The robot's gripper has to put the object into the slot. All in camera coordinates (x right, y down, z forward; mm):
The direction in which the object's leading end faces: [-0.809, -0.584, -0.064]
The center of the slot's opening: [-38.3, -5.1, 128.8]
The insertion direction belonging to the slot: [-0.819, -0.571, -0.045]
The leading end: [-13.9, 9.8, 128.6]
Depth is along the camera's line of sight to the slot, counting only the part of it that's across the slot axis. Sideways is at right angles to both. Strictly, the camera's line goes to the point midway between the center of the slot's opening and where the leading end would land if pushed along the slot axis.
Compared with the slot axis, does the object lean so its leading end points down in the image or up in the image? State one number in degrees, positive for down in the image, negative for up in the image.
-1
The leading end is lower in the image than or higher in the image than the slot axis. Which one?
Higher
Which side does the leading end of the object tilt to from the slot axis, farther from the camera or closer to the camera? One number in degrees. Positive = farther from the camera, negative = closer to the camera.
-1
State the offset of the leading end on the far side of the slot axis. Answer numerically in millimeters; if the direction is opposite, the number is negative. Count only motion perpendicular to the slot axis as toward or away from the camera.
-1.8
